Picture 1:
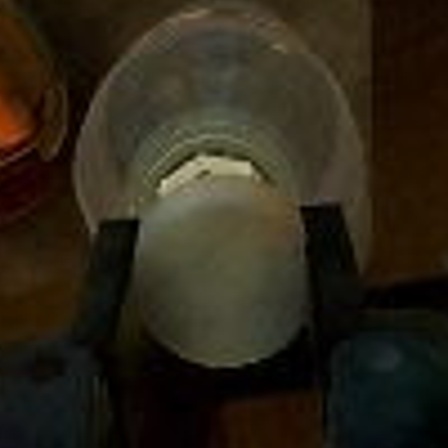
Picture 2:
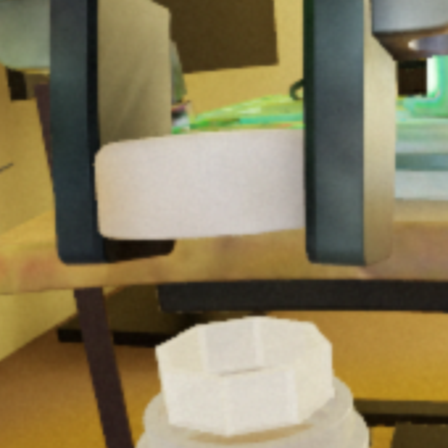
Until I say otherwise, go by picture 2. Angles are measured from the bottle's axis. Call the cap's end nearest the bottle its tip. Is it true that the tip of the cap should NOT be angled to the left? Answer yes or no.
yes
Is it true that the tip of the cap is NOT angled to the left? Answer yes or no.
no
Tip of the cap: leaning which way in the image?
Left
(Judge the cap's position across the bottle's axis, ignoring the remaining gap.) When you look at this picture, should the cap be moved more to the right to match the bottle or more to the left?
right
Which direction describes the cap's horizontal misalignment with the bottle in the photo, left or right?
Left
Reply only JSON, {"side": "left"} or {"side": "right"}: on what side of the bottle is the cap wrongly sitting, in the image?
{"side": "left"}
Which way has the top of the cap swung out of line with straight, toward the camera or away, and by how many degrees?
Away from the camera, 5°
